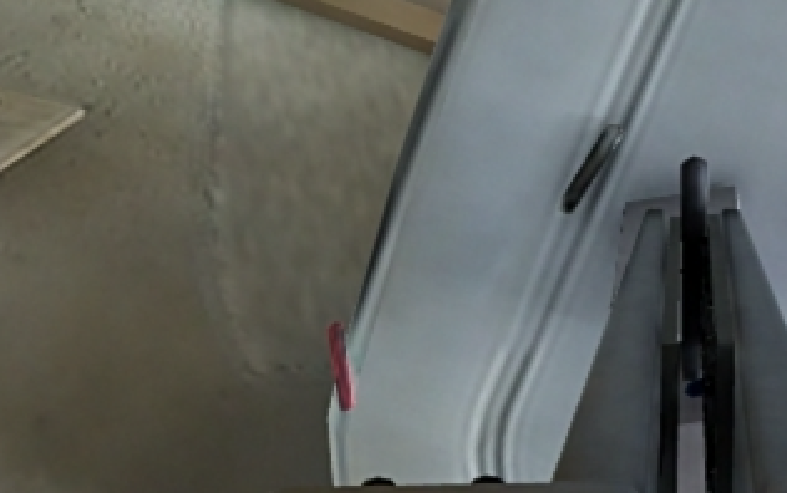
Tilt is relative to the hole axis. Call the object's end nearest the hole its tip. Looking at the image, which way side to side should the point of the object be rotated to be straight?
Right
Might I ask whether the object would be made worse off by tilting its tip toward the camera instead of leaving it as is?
No
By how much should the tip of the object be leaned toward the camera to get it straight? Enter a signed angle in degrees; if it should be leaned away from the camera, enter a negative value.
9°
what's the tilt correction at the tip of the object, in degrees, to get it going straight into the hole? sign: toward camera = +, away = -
+9°
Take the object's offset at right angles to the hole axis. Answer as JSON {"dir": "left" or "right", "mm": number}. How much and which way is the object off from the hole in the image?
{"dir": "left", "mm": 2}
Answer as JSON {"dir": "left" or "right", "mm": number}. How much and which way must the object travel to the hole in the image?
{"dir": "right", "mm": 2}
